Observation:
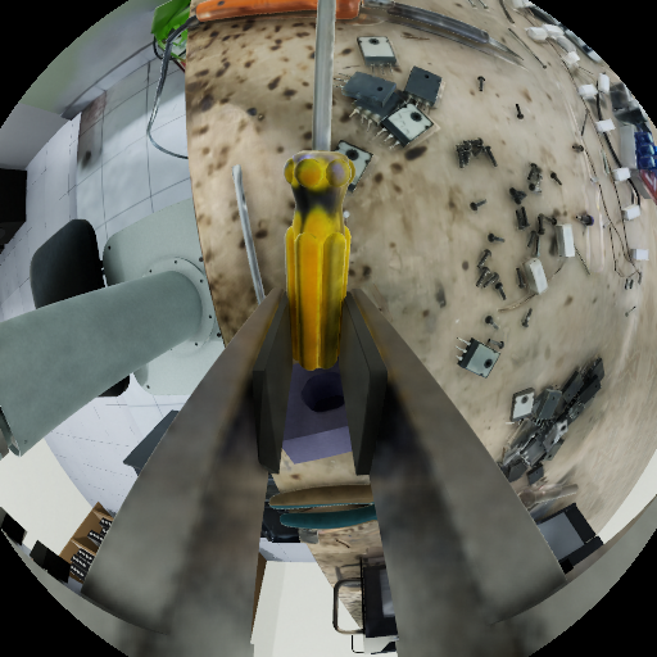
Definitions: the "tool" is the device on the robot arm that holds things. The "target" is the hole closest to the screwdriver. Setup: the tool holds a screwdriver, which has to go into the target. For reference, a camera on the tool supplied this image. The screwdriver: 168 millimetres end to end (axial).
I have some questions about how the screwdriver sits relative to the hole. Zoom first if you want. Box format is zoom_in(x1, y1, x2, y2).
zoom_in(160, 190, 470, 500)
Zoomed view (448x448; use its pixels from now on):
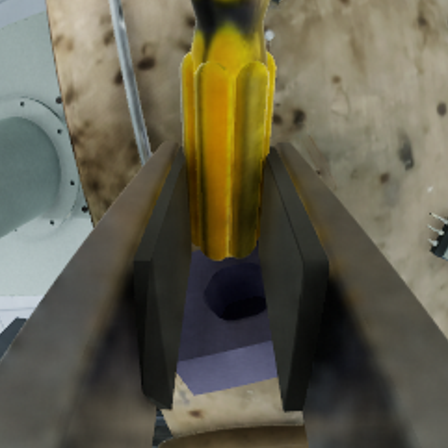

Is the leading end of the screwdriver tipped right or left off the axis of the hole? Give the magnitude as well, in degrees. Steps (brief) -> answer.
Leading end at (225, 241)
50 mm back along its center line: (228, 50)
If it were straight, that would be at (170, 56)
The difference has a component of 57.0 px right
At about 5.2 px/mm, that's 57.0 / 5.2 = 11.0 mm
Its back end leans asin(11.0 / 50) = 13° that way, so its leading end points left
So: left, 13°

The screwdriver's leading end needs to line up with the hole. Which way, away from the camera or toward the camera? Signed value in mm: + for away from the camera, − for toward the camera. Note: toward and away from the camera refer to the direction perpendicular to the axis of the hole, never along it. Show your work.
Leading end at (225, 241), hole at (239, 290)
Gap along the axis ≈ 10.8 mm
Pushed straight in, it lands at (233, 268)
Its miss has a component of 21.8 px away from the camera
Scale that way ≈ 2.71 px/mm
Offset = 21.8 / 2.71 = 8.0 mm
So: -8.0

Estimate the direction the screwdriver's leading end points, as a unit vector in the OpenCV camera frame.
[-0.04, 0.79, 0.61]

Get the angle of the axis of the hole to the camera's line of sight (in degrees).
40°
